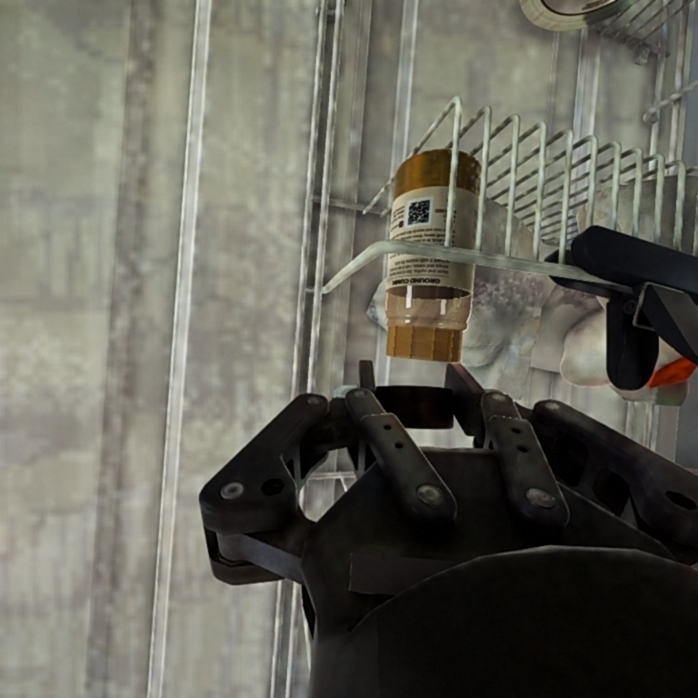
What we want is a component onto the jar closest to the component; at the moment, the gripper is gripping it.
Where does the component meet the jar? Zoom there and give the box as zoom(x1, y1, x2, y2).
zoom(330, 290, 490, 450)
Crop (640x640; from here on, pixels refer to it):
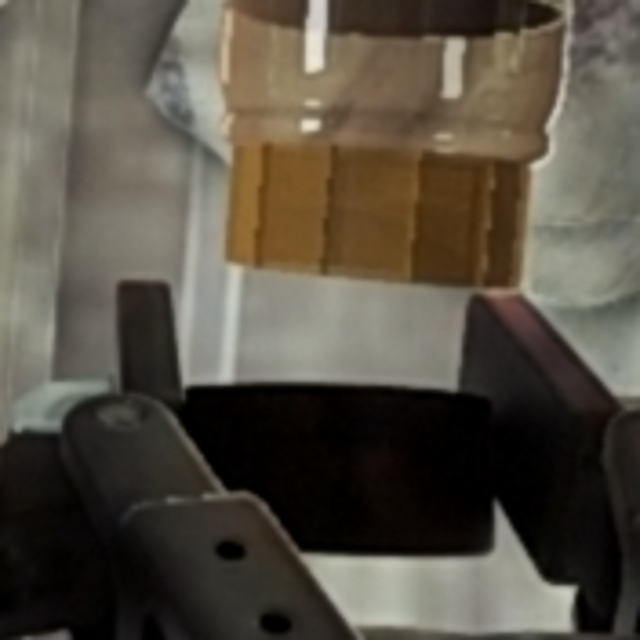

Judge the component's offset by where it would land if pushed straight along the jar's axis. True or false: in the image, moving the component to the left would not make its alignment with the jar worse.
False

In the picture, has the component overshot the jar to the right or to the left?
It has overshot to the left.

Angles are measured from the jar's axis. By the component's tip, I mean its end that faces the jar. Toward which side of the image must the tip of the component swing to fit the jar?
Right

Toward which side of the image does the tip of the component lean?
Left

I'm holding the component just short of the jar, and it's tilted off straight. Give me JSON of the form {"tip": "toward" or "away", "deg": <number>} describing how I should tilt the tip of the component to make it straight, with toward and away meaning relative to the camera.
{"tip": "toward", "deg": 12.9}

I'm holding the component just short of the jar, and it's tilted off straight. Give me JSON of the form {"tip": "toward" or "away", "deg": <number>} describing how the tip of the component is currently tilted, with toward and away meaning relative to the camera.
{"tip": "away", "deg": 12.9}

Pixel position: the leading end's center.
(318, 399)

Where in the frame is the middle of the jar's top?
(369, 274)

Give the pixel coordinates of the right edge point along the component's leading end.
(492, 402)

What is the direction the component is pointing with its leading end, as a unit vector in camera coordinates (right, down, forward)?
[0.04, -0.98, 0.21]

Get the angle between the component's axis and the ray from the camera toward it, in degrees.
85.0 degrees

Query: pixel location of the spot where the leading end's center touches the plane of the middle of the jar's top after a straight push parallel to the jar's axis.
(329, 271)

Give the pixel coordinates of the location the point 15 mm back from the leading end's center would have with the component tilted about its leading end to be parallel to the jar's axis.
(309, 509)

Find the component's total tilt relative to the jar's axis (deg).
13.9 degrees
